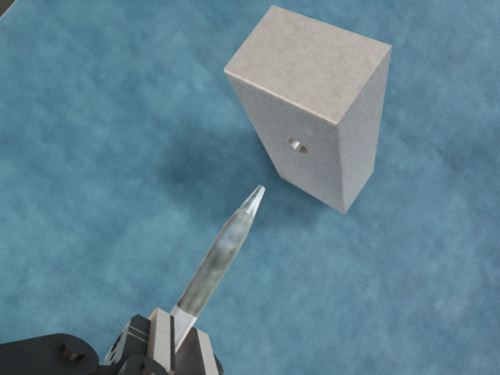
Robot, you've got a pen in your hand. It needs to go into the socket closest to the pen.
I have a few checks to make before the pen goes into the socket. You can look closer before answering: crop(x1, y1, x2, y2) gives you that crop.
crop(170, 80, 330, 240)
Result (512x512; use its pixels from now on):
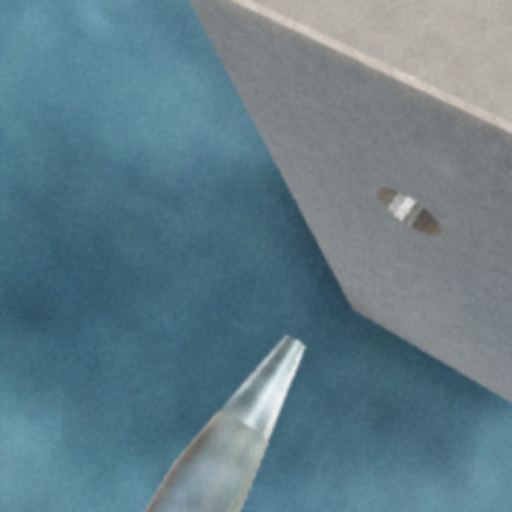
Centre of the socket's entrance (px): (409, 212)
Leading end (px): (295, 341)
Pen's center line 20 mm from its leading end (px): (211, 479)
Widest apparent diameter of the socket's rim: 80 px
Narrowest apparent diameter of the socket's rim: 24 px
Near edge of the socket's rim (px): (416, 202)
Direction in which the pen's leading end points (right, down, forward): [0.51, -0.84, 0.19]
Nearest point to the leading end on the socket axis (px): (304, 359)
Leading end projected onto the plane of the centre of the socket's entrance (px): (405, 185)
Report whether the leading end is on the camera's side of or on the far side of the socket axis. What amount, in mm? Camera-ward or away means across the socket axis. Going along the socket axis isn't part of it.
Camera's side, 8.5 mm
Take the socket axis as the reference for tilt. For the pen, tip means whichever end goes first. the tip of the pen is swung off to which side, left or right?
left
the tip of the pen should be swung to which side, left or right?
right
